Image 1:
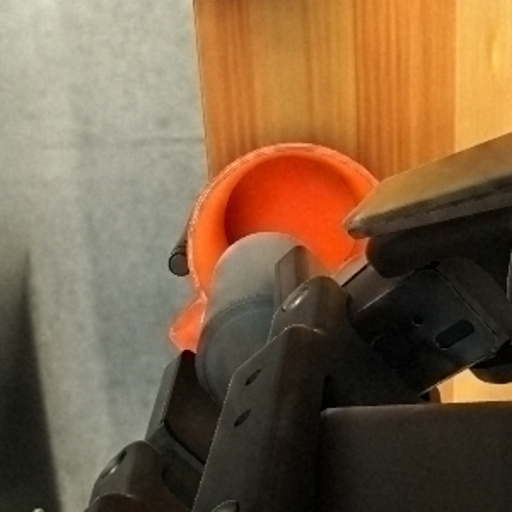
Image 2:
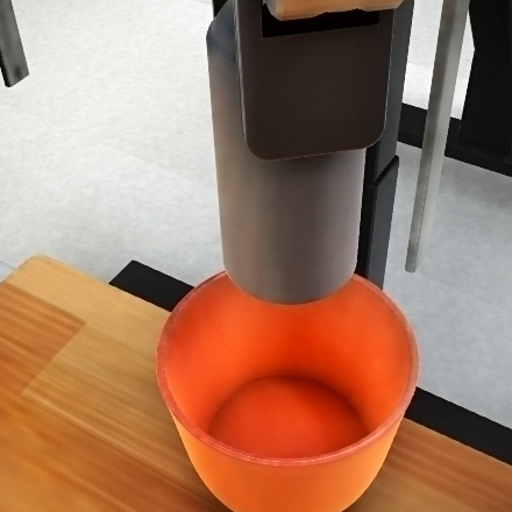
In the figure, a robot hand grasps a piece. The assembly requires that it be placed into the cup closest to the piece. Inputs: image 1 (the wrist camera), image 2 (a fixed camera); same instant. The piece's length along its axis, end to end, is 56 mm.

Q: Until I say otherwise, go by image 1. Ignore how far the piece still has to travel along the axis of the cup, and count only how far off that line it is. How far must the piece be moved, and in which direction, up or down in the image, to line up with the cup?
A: 4 mm up
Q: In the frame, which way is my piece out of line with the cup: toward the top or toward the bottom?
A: bottom
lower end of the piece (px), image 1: (269, 287)
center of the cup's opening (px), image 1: (295, 252)
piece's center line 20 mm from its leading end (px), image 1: (268, 311)
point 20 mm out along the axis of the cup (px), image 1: (298, 271)
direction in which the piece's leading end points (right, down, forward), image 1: [-0.06, -0.34, 0.94]
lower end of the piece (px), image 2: (289, 257)
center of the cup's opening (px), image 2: (286, 348)
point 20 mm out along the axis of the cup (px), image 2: (286, 287)
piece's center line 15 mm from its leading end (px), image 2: (289, 203)
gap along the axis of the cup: 20 mm
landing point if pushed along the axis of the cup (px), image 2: (289, 320)
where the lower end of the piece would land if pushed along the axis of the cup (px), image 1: (268, 266)
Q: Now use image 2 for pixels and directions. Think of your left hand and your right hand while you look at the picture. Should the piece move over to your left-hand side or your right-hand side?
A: It should move over to the left-hand side.
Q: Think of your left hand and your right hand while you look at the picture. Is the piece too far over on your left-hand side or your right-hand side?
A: It's too far over on the right-hand side.
